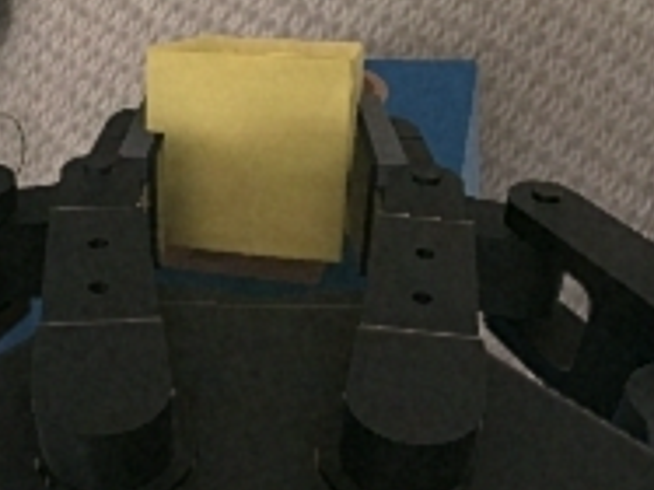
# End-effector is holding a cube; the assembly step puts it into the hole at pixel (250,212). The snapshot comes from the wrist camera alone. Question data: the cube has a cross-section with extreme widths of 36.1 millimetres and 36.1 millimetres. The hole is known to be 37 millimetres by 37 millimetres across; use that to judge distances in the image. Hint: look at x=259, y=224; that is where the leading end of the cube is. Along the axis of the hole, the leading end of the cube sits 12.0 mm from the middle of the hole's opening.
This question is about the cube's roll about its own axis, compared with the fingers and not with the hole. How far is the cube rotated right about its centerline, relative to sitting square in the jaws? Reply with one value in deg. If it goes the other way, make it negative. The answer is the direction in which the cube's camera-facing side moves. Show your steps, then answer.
Across its leading end, its midline runs from x=172, y=215 to x=349, y=232
Square in the fingers, that would run from x=169, y=220 to x=349, y=227
So it's rolled about 10° left
So: -10
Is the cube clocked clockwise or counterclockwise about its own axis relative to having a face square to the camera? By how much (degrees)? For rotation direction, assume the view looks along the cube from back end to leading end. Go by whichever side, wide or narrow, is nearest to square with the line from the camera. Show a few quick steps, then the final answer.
Across its leading end, its midline runs from x=172, y=215 to x=349, y=232
Square to the camera, that would run from x=169, y=220 to x=349, y=227
So it's rolled about 10° clockwise
So: 10° clockwise
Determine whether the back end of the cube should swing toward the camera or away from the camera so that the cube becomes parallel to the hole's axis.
Toward
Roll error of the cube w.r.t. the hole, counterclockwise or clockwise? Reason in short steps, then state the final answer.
Across its leading end, its midline runs from x=172, y=215 to x=349, y=232
Matched to the hole, that would run from x=177, y=212 to x=347, y=236
So it's rolled about 9° counterclockwise
So: Counterclockwise
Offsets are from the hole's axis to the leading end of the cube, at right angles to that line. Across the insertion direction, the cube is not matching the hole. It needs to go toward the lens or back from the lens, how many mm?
Back from the lens, 21.7 mm.
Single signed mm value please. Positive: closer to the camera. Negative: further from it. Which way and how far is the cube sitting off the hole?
21.7
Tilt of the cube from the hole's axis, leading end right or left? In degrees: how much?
11° left
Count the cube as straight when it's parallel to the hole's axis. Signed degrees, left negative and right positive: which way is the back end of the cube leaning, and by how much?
+11°
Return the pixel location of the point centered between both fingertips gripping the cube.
x=262, y=145
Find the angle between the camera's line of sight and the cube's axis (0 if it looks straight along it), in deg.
72
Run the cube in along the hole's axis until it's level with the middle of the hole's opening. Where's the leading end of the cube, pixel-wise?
x=267, y=269
